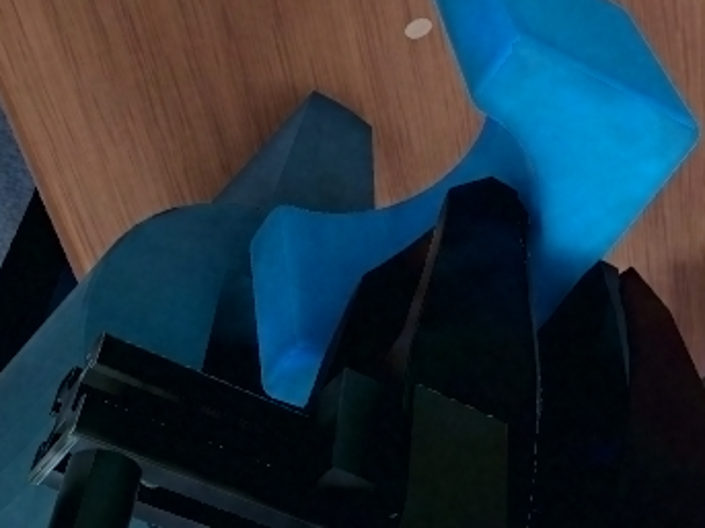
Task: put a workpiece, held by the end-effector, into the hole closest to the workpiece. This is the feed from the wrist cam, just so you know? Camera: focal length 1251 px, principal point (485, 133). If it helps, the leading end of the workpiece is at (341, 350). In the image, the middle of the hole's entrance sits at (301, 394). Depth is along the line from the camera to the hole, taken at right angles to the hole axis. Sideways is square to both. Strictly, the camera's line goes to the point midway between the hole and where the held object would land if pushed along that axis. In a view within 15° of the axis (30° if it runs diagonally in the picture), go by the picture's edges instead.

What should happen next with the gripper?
Swing the workpiece's back end 8.6 deg down in the image and 6.6 deg towards the camera, pivoting on its leading end. Turn it 7.5 deg clockwise, as seen from its back end. Move the workpiece 1 mm down in the image and 5 mm towards the camera. Then slide it straight in.
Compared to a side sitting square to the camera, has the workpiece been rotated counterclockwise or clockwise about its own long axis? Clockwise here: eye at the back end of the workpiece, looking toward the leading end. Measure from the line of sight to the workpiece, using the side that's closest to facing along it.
counterclockwise
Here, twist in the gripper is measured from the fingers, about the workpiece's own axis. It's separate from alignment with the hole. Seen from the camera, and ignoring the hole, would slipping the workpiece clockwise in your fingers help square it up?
Yes
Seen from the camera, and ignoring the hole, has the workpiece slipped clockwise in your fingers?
No
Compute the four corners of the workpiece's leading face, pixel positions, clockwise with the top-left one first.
(244, 247), (409, 310), (445, 459), (257, 398)
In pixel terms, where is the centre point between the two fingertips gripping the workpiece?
(522, 258)
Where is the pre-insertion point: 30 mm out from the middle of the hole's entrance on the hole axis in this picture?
(435, 275)
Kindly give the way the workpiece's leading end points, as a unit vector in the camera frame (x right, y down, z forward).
[-0.57, 0.74, 0.36]
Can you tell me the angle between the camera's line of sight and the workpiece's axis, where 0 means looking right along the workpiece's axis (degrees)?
57.0
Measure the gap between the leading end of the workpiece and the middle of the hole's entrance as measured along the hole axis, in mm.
6
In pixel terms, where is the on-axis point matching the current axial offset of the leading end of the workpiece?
(327, 372)
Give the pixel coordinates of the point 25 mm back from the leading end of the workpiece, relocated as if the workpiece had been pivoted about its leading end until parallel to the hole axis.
(453, 249)
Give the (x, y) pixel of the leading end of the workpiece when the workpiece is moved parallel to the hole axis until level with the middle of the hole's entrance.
(316, 372)
